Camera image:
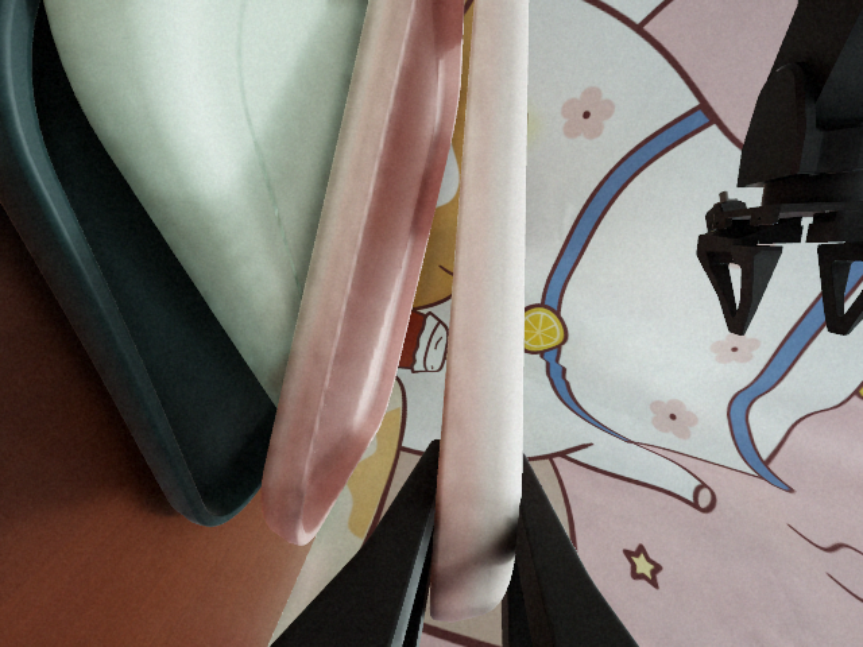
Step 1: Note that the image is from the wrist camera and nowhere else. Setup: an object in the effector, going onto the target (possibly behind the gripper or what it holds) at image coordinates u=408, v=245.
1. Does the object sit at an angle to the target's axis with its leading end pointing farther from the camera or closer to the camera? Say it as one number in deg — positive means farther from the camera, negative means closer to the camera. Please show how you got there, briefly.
If it were straight, the object would be seen about 89° from end-on
It's seen about 89° from end-on
Its rear end leans 89 - 89 = 0°
Answer: 0
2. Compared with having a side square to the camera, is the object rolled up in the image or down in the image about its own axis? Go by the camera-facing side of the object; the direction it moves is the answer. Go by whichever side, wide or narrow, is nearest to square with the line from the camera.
up
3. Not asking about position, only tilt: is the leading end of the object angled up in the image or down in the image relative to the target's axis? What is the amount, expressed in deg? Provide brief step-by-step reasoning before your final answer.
Leading end at (459, 253)
10 mm back along its center line: (481, 255)
If it were straight, that would be at (481, 258)
The difference has a component of 3.9 px up in the image
At about 2.22 px/mm, that's 3.9 / 2.22 = 1.8 mm
Its rear end leans asin(1.8 / 10) = 10° that way, so its leading end points down in the image
Answer: 10 degrees down
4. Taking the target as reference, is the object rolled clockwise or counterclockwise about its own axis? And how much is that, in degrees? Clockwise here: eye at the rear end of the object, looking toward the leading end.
20 degrees clockwise
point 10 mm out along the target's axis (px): (427, 249)
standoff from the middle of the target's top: 26.6 mm
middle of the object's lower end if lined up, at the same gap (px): (459, 257)
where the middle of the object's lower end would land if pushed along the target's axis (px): (404, 240)
